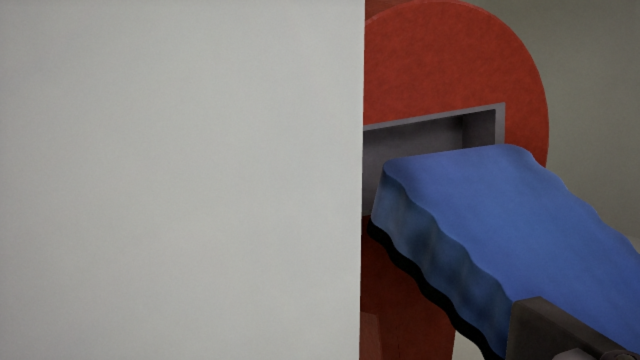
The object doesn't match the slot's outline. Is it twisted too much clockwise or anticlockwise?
clockwise
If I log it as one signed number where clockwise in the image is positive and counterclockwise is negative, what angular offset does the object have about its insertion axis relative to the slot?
2°
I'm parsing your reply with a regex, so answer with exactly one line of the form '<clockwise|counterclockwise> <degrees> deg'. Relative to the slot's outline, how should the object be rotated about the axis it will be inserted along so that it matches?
counterclockwise 2 deg
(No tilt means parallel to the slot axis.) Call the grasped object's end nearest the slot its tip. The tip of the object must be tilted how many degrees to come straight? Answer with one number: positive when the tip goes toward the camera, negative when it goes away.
-7°
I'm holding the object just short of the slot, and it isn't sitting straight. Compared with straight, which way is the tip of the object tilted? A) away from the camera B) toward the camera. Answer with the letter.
B
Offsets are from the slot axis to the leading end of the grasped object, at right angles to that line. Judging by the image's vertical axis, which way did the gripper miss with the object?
Down
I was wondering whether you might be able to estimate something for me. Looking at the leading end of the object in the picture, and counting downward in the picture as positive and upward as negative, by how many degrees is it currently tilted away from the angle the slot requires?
-16°
